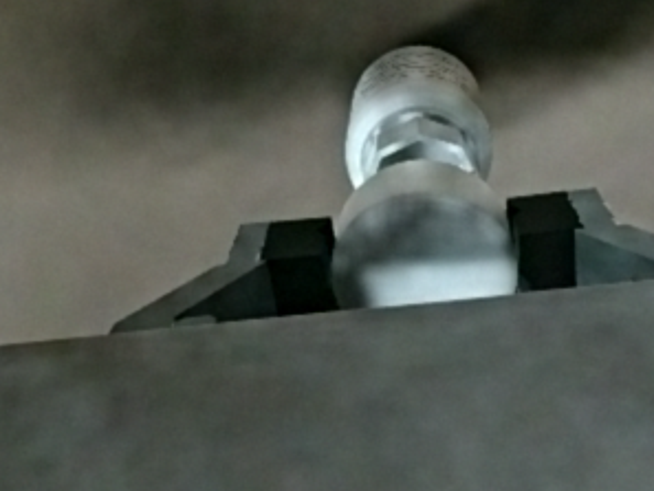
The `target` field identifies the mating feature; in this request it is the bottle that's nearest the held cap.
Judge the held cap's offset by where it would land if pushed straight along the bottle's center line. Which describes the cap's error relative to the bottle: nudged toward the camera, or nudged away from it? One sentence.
It's nudged toward the camera.
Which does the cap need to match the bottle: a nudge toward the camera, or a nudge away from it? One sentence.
It needs a nudge away from the camera.
